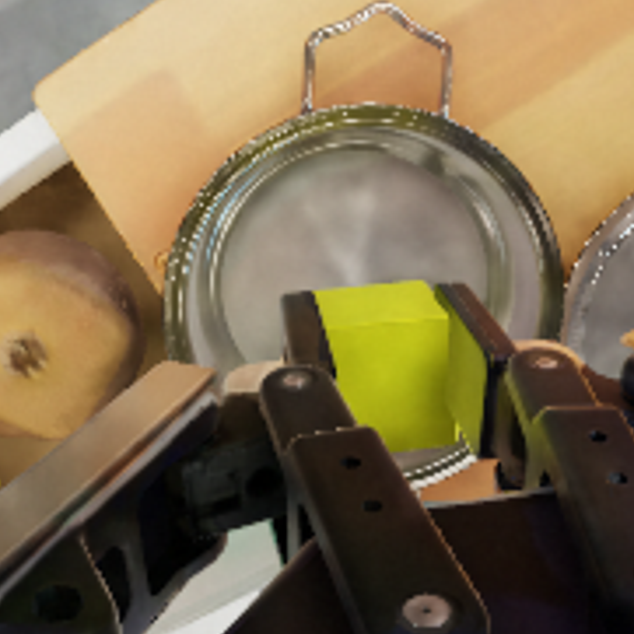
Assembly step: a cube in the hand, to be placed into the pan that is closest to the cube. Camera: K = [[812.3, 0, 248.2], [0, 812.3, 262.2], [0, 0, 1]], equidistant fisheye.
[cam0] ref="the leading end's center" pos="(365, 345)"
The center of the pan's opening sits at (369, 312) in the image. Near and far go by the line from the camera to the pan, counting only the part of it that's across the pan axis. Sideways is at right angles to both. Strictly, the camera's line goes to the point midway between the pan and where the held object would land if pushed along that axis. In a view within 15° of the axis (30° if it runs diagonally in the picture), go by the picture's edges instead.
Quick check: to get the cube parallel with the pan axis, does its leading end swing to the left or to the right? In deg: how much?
1.0° right
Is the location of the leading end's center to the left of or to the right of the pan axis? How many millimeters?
4 mm left
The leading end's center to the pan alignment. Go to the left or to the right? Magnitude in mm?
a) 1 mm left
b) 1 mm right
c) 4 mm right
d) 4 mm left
c
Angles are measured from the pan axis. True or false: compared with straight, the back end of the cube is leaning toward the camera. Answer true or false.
false
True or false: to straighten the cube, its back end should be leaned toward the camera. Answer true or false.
true
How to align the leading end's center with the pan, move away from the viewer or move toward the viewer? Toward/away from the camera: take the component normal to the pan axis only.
Toward
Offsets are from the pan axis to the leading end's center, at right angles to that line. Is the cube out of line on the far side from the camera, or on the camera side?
On the far side from the camera, 4 mm.
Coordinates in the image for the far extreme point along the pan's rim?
(442, 474)
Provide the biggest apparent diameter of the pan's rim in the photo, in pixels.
393
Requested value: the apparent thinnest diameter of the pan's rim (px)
375
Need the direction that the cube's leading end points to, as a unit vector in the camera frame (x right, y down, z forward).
[-0.03, -0.25, 0.97]
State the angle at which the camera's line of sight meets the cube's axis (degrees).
22.7
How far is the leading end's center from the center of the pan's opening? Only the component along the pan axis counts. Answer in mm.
Unclear from this far: probably 1 to 22 mm. A closer look would help.
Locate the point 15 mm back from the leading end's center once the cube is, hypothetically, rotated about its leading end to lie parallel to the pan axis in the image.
(373, 365)
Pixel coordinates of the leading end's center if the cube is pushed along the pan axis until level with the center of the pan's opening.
(360, 333)
